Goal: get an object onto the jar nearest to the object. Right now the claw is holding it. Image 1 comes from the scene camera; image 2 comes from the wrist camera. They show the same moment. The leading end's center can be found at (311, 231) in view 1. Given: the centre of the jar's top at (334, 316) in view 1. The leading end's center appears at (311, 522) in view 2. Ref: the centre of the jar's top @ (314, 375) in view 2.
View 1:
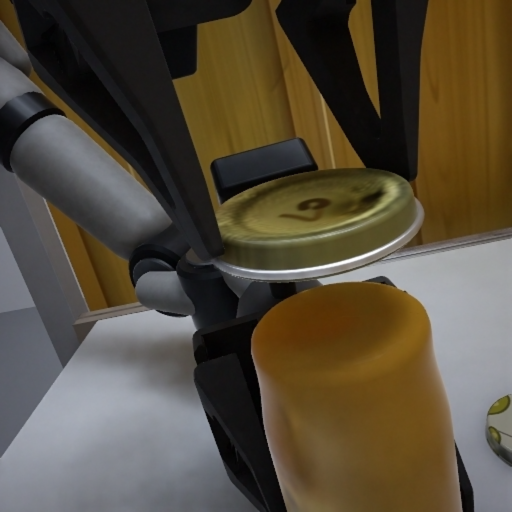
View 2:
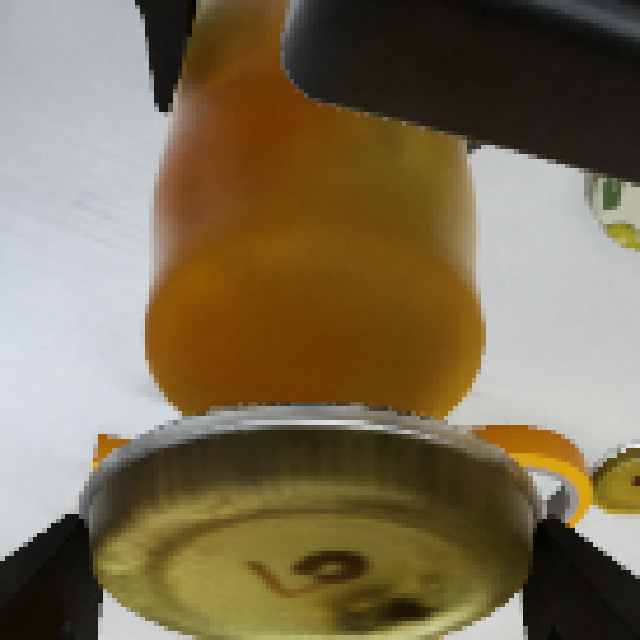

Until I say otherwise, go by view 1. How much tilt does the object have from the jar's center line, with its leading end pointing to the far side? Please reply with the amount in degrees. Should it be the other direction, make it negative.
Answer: 4
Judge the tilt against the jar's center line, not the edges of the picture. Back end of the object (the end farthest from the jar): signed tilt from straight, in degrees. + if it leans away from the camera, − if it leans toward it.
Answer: -4°
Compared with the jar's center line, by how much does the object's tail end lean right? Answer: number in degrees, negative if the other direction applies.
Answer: 1
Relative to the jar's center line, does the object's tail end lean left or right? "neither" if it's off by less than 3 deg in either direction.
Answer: neither
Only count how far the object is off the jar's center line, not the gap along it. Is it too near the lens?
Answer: No
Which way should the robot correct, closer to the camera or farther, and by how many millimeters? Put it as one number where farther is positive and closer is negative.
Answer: -1.7 mm
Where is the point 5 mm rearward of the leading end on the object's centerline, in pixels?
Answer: (308, 214)
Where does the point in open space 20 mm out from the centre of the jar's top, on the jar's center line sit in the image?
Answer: (321, 253)
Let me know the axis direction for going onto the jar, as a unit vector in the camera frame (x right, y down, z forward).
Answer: [0.23, 0.91, 0.34]
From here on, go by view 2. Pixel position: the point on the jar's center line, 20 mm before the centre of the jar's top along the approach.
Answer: (314, 490)
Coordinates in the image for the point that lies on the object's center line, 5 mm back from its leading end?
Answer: (310, 557)
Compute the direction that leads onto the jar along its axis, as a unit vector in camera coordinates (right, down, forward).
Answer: [-0.01, -0.71, 0.70]
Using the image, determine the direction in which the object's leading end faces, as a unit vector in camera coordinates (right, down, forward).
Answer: [0.00, -0.76, 0.65]
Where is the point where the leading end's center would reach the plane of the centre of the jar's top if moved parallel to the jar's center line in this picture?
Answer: (311, 365)
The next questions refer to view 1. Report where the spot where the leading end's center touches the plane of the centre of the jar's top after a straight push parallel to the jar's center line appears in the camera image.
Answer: (328, 314)
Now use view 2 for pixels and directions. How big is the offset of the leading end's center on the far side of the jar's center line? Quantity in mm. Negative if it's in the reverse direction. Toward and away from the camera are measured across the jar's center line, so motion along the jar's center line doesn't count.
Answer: -2.2
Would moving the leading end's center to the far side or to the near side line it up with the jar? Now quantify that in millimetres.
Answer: 2.2 mm to the far side
